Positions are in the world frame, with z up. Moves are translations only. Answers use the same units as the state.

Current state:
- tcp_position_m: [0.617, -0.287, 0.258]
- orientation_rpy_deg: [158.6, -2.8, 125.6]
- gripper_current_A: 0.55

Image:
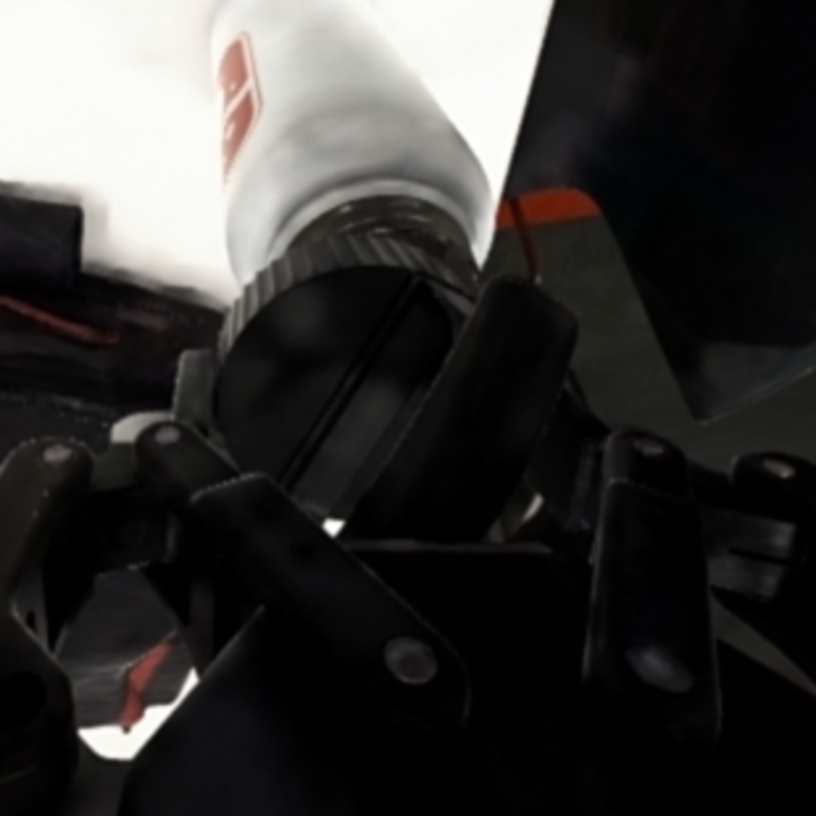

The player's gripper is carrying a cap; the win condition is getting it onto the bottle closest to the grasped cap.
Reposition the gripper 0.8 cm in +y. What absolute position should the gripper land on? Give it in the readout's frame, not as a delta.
[0.617, -0.279, 0.258]
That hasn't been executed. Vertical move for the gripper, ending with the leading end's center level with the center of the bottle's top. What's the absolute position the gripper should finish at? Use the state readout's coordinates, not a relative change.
[0.617, -0.287, 0.235]
